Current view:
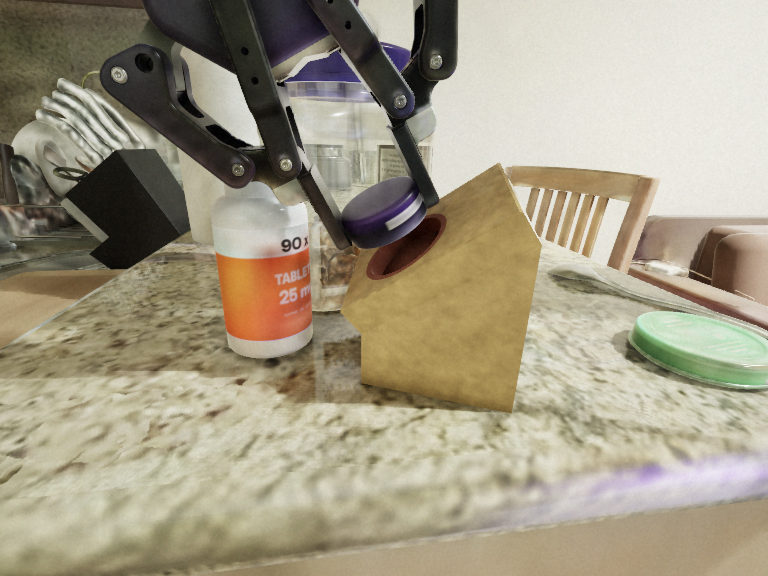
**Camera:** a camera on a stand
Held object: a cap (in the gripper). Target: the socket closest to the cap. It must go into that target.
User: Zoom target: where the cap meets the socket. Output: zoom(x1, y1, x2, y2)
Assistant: zoom(300, 170, 460, 330)
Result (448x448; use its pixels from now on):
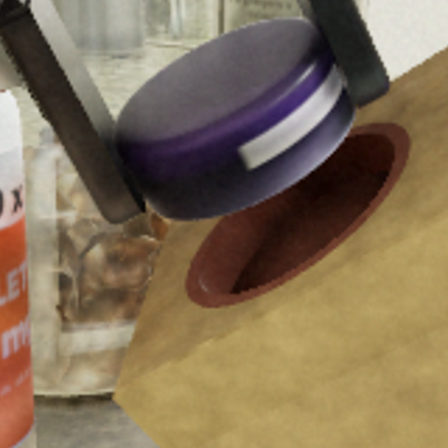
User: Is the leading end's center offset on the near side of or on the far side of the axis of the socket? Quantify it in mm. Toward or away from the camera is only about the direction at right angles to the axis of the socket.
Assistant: Far side, 2 mm
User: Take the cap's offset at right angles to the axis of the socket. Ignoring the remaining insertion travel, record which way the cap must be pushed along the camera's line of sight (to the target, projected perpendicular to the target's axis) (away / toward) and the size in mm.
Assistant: Toward, 2 mm
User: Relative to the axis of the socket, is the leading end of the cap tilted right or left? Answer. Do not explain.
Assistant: Left
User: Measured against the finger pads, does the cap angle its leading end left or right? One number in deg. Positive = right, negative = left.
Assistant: 0
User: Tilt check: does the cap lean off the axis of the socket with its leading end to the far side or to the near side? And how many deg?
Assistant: Far side, 7°
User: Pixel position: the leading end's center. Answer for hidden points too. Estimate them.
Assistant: (250, 151)
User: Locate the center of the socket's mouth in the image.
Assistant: (292, 211)
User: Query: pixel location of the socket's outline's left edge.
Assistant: (199, 283)
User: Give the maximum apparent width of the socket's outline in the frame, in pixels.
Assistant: 239 px
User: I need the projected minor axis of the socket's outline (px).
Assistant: 86 px
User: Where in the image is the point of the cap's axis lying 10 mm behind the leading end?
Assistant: (225, 102)
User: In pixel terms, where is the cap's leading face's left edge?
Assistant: (150, 207)
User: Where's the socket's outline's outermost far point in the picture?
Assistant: (269, 180)
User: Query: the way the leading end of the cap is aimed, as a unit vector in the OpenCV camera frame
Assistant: [0.43, 0.73, 0.53]
